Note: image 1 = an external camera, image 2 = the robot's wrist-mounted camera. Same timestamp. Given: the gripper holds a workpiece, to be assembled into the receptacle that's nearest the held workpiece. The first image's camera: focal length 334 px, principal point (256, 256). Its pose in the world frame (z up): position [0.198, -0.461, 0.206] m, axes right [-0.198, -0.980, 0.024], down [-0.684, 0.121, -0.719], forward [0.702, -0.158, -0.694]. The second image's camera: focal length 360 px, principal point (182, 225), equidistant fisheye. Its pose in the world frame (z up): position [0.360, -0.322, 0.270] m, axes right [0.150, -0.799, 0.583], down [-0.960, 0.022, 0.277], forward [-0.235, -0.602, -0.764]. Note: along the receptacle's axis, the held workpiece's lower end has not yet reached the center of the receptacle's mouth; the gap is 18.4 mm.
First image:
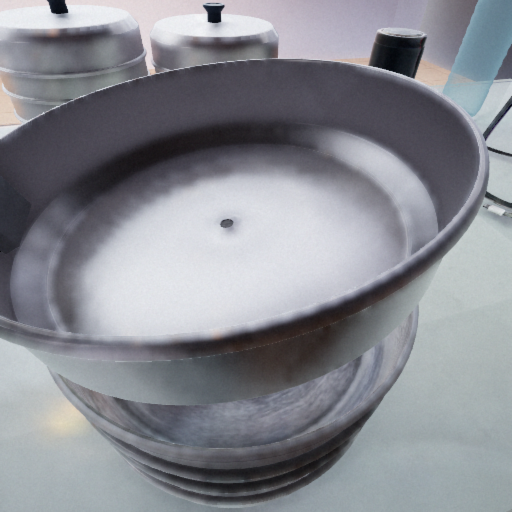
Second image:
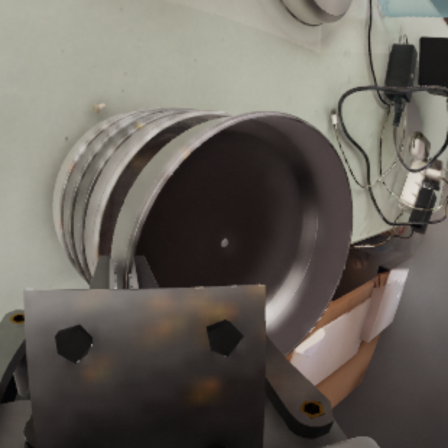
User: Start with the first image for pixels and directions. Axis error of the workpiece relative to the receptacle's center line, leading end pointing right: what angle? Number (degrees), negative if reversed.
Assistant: 7

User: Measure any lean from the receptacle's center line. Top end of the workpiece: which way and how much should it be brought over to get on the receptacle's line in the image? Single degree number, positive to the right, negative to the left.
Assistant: 7°

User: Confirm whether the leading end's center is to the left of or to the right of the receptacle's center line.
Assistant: left

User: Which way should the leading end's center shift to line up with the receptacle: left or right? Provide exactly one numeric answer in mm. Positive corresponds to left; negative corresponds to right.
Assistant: -2.2
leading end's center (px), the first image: (227, 226)
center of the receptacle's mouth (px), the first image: (233, 258)
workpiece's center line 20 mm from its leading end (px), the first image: (218, 183)
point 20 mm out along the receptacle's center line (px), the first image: (232, 222)
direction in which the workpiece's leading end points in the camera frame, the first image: [0.10, 0.71, 0.69]
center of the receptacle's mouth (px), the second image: (207, 233)
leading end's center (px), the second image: (223, 242)
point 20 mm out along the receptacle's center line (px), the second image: (227, 242)
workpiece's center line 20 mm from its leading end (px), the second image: (243, 252)
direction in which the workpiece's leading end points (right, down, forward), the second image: [-0.49, -0.26, 0.84]
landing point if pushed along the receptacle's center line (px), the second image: (204, 233)
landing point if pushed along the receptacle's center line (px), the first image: (228, 259)

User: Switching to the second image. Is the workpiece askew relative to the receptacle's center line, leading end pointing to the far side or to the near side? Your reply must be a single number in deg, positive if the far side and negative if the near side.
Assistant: 7

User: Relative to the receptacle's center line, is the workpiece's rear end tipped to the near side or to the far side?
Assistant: near side
